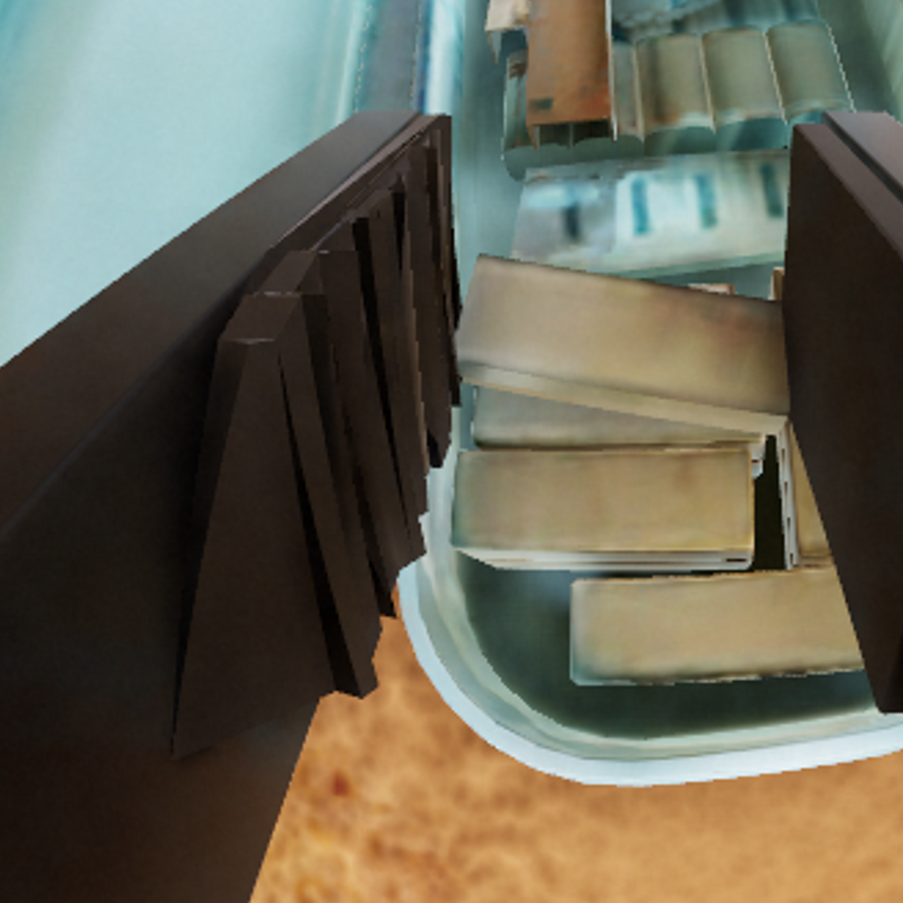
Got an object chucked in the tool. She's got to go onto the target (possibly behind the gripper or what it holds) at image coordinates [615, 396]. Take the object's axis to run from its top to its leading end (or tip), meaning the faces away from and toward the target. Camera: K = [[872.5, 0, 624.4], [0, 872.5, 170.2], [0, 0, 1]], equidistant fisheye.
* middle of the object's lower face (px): (626, 357)
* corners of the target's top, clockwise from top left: (475, 349), (762, 341), (767, 442), (467, 446)
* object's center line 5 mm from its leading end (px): (626, 338)
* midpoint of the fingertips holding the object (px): (621, 256)
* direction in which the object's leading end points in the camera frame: [0.00, 0.56, 0.83]
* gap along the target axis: 8.0 mm
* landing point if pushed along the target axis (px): (634, 381)
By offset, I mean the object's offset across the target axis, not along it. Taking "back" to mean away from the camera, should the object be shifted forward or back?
forward
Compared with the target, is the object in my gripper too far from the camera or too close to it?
It's too far from the camera.
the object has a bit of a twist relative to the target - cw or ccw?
cw
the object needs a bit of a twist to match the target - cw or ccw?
ccw
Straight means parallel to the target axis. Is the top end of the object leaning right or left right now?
Right
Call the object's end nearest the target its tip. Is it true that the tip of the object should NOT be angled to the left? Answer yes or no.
yes
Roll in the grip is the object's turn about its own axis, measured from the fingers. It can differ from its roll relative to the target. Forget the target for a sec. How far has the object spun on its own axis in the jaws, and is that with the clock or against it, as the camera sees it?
10 degrees with the clock
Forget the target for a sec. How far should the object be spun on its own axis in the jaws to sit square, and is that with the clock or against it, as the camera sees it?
10 degrees against the clock
